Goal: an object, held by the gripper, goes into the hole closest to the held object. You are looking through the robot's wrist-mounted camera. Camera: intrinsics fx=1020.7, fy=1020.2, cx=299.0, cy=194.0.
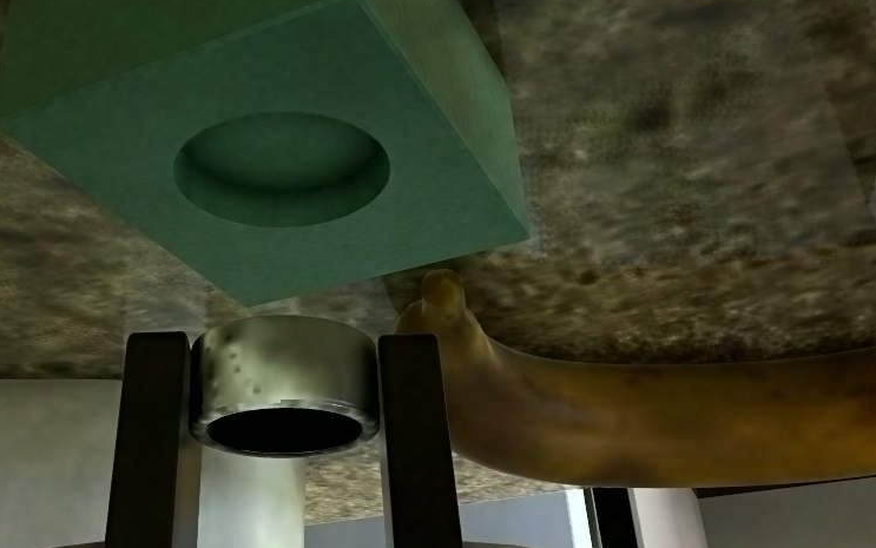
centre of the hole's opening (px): (281, 174)
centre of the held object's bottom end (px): (283, 350)
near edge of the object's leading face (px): (283, 313)
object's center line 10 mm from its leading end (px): (284, 425)
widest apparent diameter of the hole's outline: 217 px
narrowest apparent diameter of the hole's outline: 116 px
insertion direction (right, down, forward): [-0.02, -0.86, 0.52]
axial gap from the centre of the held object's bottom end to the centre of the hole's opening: 24.0 mm
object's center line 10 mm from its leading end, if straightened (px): (284, 425)
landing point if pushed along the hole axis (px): (282, 191)
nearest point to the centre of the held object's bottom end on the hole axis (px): (283, 336)
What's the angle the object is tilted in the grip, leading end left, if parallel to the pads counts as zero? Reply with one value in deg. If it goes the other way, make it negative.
0
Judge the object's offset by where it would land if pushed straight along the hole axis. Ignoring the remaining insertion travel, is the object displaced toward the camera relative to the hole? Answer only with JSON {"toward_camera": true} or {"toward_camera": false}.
{"toward_camera": false}
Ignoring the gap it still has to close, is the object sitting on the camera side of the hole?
No
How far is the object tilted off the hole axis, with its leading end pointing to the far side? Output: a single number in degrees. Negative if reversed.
-1
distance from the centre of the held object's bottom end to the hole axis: 4.5 mm
